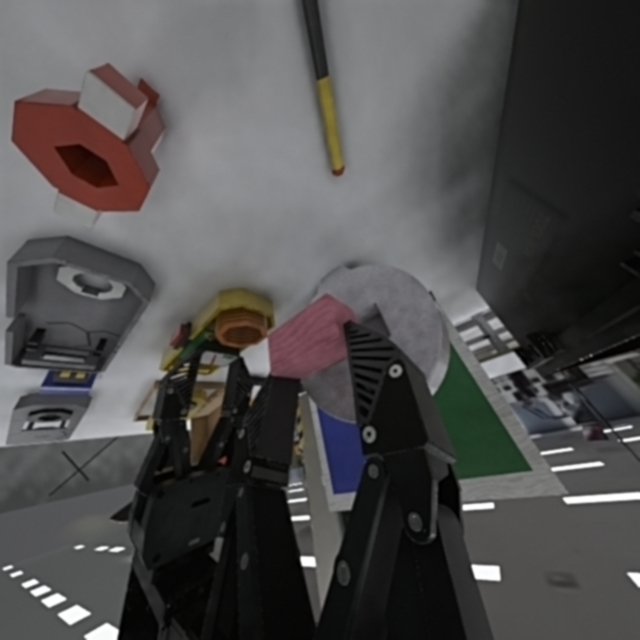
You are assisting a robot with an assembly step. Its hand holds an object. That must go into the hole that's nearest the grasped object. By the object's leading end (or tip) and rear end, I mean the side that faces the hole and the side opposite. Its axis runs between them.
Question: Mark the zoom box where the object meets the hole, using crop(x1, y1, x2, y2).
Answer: crop(250, 280, 430, 460)
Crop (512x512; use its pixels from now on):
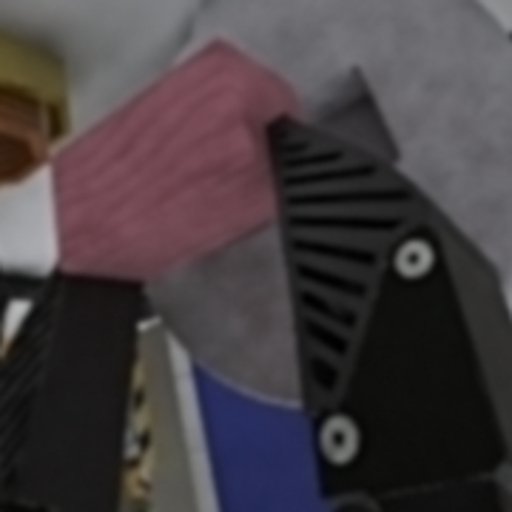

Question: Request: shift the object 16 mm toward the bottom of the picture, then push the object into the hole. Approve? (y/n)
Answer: No. That move goes the wrong way. Shift the object 16 mm toward the top of the picture. Then guide it straight in.

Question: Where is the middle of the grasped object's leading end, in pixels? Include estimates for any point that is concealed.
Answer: (218, 185)

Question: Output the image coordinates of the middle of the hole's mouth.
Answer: (287, 157)

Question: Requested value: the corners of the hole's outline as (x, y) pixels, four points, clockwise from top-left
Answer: (199, 156), (357, 61), (403, 159), (222, 248)

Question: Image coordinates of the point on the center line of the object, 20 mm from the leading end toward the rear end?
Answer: (171, 169)

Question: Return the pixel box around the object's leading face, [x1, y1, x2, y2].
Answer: [130, 80, 334, 283]

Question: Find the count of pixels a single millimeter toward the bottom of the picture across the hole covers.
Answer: 3.1

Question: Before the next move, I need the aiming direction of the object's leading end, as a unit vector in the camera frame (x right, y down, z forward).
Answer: [0.63, 0.29, 0.72]

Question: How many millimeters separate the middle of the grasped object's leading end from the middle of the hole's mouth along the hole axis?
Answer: 27 mm

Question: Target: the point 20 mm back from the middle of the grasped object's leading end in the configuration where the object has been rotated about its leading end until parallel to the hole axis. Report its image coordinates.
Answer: (171, 169)

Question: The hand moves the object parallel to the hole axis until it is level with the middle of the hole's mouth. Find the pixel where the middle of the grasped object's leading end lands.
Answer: (268, 203)

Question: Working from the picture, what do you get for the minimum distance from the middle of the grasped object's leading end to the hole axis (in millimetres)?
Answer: 16
